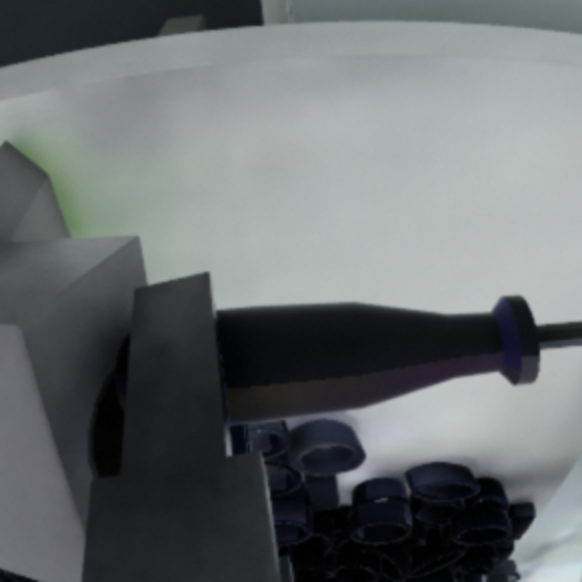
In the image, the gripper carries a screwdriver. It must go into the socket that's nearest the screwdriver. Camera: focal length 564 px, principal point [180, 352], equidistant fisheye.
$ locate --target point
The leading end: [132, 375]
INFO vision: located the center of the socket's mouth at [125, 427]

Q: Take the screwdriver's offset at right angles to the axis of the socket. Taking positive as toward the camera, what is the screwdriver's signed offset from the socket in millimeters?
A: +2 mm
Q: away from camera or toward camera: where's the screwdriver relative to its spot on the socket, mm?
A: toward camera, 2 mm
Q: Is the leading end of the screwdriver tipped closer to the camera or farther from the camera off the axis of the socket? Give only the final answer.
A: closer
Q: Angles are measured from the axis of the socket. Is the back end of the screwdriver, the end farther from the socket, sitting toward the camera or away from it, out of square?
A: Away from it
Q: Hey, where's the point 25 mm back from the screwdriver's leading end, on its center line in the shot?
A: [235, 367]
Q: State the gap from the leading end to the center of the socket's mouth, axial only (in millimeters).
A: 1
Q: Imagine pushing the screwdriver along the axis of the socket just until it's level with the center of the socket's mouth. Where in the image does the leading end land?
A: [128, 375]
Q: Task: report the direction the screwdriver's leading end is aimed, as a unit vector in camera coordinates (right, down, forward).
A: [-0.94, 0.09, 0.33]
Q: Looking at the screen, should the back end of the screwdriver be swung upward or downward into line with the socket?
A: downward
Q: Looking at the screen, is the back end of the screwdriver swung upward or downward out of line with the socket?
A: upward
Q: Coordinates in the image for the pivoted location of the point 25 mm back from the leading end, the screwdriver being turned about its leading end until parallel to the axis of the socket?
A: [233, 383]
